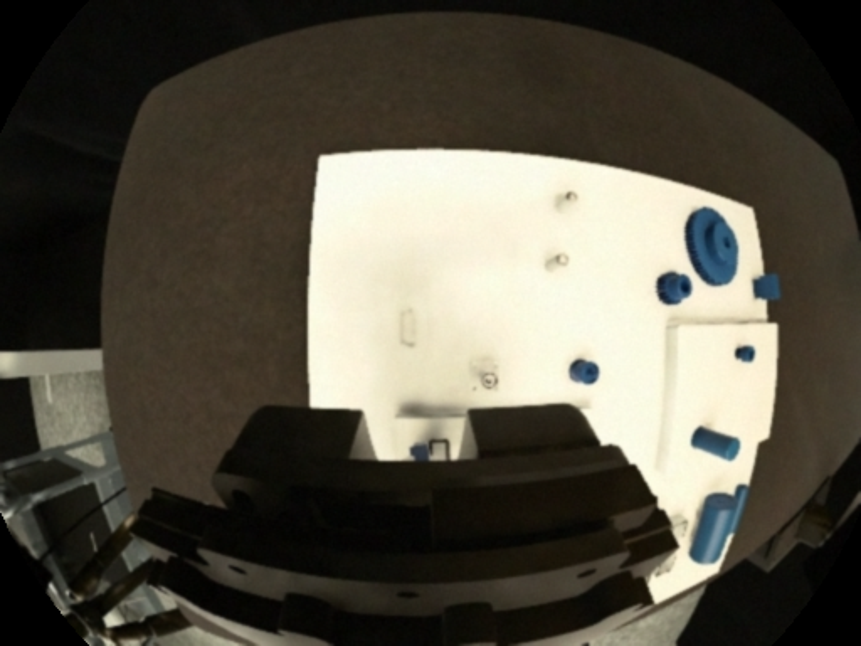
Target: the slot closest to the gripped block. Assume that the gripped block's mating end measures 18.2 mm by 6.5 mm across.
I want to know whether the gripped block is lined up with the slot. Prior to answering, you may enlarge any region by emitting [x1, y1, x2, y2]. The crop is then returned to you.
[340, 380, 510, 550]
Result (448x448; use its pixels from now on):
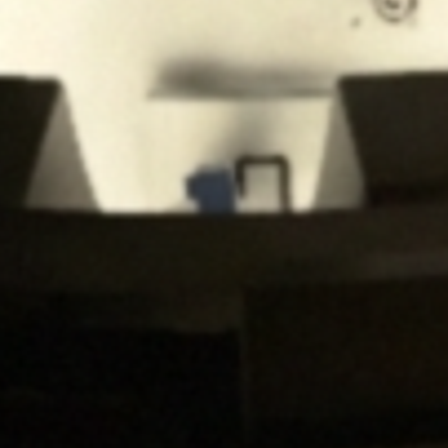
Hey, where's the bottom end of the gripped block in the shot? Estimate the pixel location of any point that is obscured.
(218, 204)
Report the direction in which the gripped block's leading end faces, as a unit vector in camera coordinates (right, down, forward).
[-0.03, 0.09, 1.00]
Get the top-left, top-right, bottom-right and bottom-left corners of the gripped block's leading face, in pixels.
(194, 166), (225, 161), (241, 241), (210, 246)
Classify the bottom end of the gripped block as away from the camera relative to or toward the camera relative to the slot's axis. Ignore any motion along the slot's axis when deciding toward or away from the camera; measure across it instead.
toward
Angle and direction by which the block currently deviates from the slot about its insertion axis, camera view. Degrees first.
9° counterclockwise
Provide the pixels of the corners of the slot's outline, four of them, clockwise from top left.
(244, 165), (281, 164), (280, 246), (245, 247)
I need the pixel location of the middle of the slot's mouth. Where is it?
(262, 207)
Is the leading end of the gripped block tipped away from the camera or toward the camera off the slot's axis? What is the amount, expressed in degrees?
Unclear from this view: probably between 18° toward and 15° away. I'd look again from closer, or from another side.
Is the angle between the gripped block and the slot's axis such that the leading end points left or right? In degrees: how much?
Unclear from this view: probably between 7° left and 26° right. I'd look again from closer, or from another side.
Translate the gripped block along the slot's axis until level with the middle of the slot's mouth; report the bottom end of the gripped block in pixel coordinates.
(218, 198)
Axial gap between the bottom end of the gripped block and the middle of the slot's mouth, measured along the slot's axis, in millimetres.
Hard to tell at this size: roughly 1 to 21 mm. A closer look would help.
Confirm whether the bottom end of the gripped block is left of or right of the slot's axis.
left
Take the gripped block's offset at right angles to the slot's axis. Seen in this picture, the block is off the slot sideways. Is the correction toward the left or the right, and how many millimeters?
Toward the right, 9.3 mm
